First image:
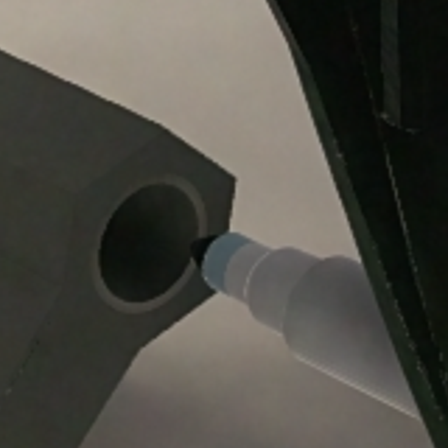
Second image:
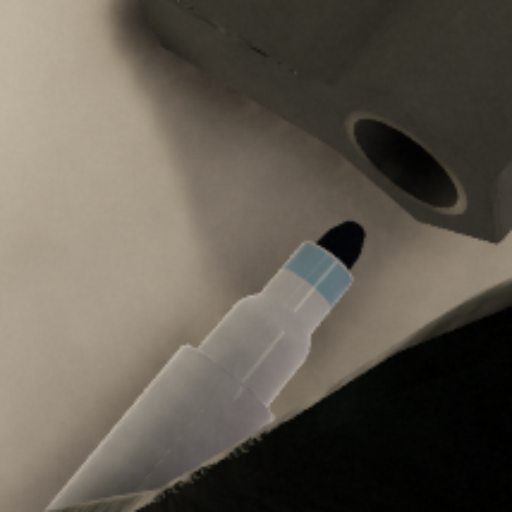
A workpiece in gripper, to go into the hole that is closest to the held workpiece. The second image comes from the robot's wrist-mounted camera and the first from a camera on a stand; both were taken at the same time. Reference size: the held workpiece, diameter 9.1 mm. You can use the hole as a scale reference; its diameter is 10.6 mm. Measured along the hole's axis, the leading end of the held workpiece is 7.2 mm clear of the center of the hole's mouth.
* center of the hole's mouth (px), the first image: [148, 243]
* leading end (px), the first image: [196, 246]
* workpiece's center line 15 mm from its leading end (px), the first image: [315, 304]
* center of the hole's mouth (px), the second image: [404, 164]
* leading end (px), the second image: [358, 225]
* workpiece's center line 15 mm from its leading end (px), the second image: [238, 370]
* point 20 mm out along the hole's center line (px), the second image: [249, 349]
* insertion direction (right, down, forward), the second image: [0.64, -0.76, 0.10]
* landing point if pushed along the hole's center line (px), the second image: [415, 158]
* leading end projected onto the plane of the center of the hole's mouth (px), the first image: [141, 219]

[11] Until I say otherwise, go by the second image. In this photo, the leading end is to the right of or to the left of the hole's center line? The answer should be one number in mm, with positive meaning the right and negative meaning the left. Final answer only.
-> 0.3

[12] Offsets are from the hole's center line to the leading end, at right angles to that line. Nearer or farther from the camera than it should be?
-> nearer

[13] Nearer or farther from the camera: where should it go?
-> farther

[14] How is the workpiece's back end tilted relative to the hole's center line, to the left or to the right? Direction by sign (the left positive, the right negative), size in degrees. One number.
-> -0.4

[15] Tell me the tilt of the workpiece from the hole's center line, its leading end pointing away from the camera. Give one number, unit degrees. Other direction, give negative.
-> -0.2
